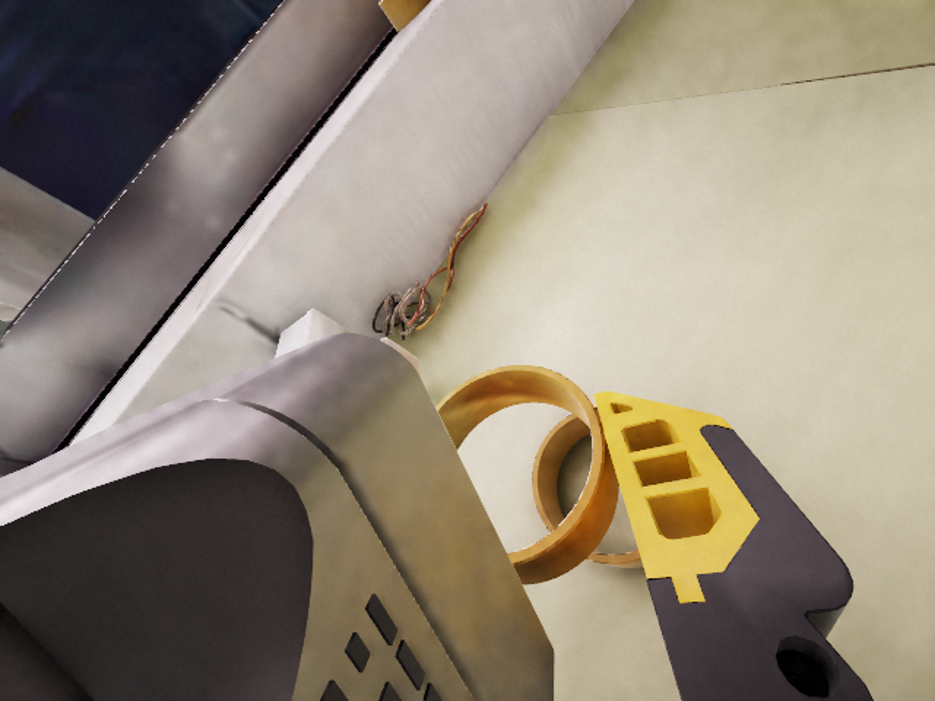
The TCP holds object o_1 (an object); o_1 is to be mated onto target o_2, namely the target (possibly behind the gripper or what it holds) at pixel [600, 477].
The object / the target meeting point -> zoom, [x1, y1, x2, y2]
[330, 311, 720, 701]
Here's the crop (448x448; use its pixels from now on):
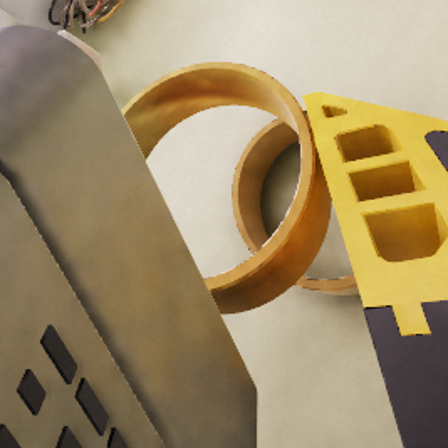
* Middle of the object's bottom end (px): [218, 190]
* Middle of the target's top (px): [310, 190]
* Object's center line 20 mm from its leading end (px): [193, 163]
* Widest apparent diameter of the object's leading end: 221 px
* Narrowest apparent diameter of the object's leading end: 201 px
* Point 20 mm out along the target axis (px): [291, 177]
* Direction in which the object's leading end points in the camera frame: [0.45, 0.60, 0.66]
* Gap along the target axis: 42.9 mm
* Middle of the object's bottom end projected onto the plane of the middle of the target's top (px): [270, 215]
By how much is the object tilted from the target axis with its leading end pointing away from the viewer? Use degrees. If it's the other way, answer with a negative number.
1
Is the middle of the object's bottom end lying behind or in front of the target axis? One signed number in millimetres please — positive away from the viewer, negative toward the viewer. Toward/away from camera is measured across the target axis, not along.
9.3
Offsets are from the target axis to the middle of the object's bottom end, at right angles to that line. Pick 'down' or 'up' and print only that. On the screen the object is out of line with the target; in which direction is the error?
down
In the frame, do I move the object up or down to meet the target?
up
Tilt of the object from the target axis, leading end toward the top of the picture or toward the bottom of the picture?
Down
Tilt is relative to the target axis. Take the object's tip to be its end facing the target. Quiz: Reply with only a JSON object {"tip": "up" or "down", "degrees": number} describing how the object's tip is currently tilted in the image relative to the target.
{"tip": "down", "degrees": 11}
